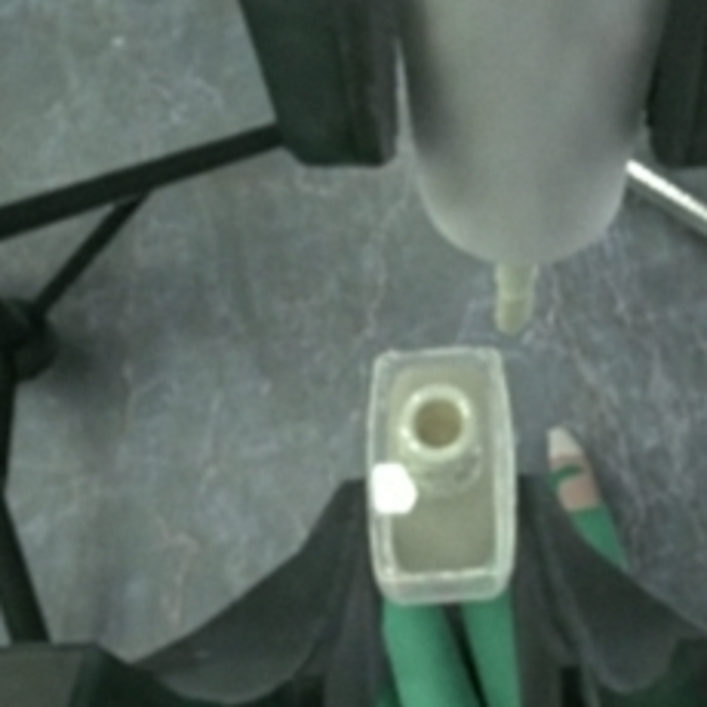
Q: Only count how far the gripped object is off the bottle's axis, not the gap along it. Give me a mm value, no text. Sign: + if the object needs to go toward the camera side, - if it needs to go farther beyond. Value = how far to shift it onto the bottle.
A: 2.2

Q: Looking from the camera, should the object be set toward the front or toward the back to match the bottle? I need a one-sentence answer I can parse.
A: It should be set toward the front.

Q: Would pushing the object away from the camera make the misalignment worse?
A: Yes

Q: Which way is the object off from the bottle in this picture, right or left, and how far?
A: Right, 8.7 mm

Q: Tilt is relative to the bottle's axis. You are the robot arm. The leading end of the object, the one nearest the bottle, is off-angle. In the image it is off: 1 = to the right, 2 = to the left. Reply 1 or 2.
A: 1

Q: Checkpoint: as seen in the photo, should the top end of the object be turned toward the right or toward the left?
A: right

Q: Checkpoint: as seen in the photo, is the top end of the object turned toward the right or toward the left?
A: left
